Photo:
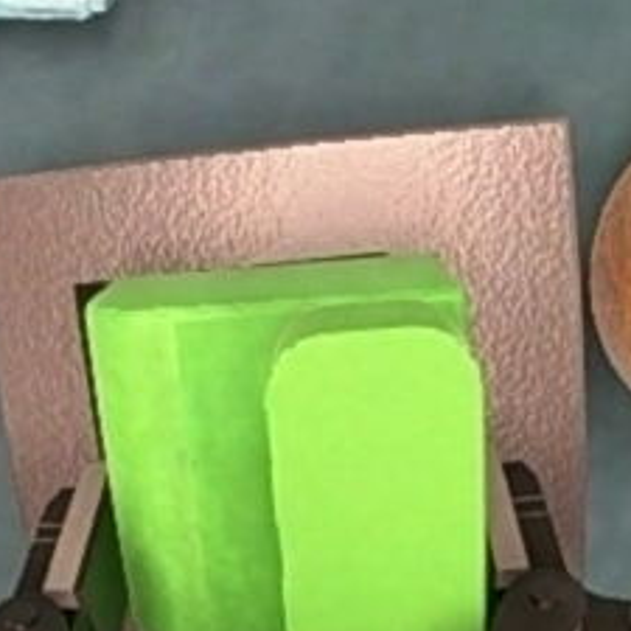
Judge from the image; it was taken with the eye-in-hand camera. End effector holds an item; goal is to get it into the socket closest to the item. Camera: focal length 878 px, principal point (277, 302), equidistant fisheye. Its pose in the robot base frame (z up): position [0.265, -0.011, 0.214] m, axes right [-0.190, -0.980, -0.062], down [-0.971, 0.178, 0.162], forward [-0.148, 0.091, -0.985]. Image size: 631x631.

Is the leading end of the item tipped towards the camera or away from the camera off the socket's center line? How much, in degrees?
towards, 2 degrees
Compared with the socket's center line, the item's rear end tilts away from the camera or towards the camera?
away
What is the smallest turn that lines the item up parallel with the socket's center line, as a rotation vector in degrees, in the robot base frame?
[0, 2, 0]
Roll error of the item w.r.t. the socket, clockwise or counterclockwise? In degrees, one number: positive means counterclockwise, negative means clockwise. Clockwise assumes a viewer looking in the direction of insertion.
-1
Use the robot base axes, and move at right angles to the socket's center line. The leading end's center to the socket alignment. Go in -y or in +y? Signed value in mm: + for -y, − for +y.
-9.7
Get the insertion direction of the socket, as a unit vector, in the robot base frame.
[0.00, 0.00, -1.00]
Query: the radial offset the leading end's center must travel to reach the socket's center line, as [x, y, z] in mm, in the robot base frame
[-0.5, 9.7, 0.0]
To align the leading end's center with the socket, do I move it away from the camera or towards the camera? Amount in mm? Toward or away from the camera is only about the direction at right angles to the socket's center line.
away, 4.5 mm
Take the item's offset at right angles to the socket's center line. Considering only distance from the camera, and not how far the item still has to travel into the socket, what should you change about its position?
Move it farther from the camera
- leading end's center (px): (289, 419)
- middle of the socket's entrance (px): (245, 422)
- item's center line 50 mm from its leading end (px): (272, 529)
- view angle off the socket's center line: 18 degrees
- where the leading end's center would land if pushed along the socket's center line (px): (291, 412)
